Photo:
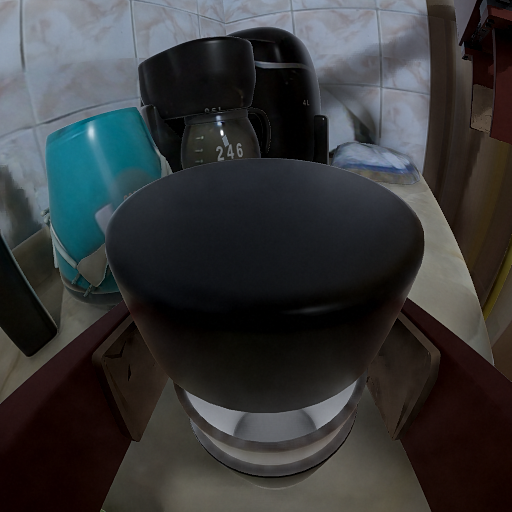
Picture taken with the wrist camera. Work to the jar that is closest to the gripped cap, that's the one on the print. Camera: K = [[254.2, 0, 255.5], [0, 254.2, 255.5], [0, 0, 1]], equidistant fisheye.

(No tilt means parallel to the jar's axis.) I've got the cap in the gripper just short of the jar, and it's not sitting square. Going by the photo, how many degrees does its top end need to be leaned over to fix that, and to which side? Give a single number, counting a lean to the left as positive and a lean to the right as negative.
4°
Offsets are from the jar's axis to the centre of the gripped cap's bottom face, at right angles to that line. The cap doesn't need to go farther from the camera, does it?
No, it doesn't.
